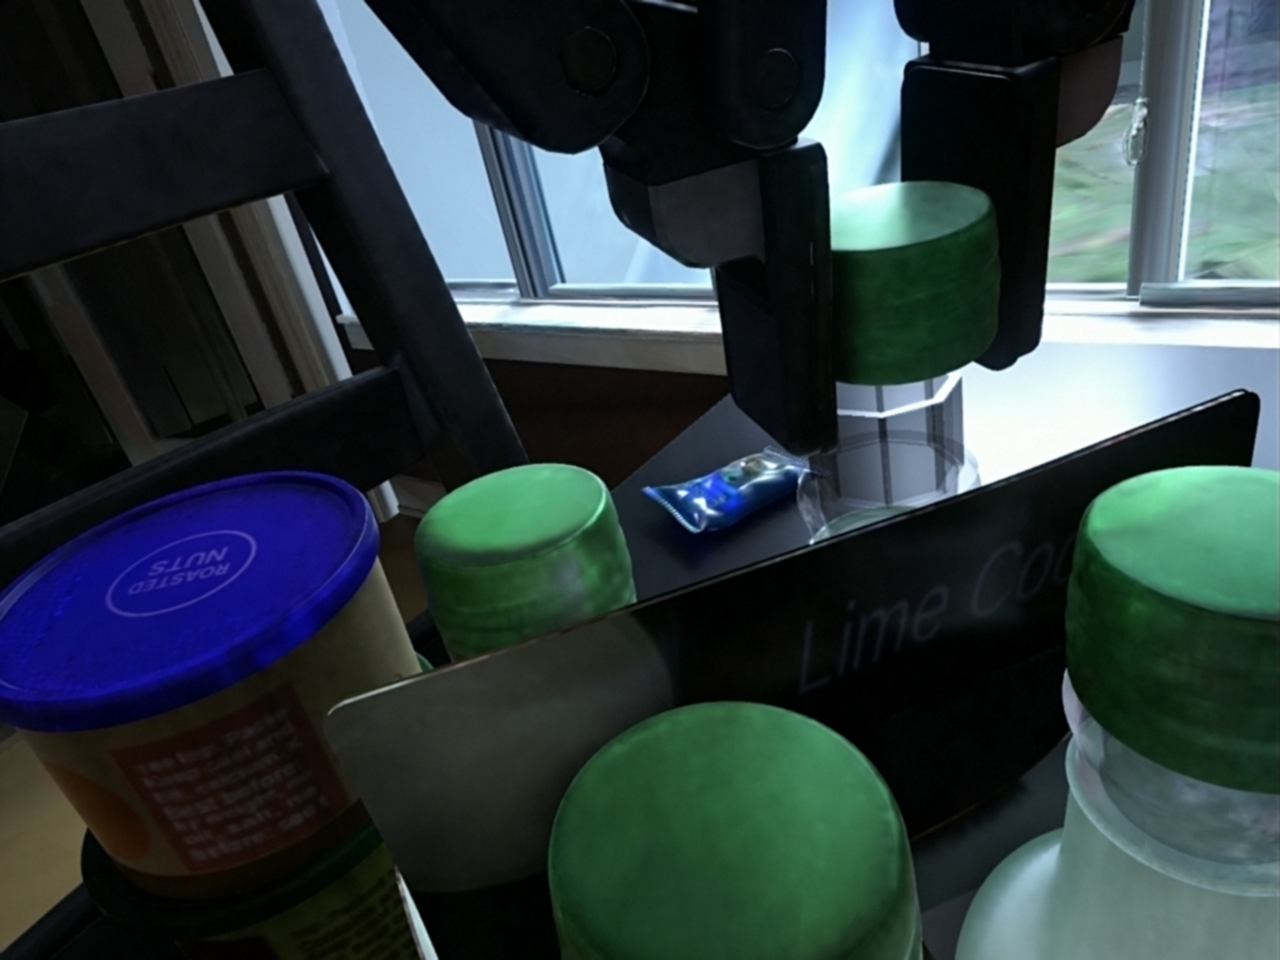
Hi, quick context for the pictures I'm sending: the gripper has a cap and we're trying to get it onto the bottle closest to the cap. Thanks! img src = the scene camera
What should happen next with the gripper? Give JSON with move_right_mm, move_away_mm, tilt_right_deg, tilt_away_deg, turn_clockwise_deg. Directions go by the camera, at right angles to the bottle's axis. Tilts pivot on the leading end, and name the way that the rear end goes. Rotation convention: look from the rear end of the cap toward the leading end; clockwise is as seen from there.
{"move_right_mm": -2.1, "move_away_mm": -0.4, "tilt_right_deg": 0, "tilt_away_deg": 6, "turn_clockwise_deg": 0}
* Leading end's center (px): [892, 341]
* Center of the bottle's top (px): [879, 383]
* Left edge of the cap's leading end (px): [795, 352]
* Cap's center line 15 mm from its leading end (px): [886, 233]
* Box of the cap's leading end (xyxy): [795, 300, 996, 390]
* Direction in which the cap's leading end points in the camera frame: [0.22, 0.81, 0.55]
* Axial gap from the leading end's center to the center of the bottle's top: 0.006 m
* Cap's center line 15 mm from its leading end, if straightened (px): [885, 229]
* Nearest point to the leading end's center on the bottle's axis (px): [876, 344]
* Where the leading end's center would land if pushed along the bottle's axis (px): [895, 380]
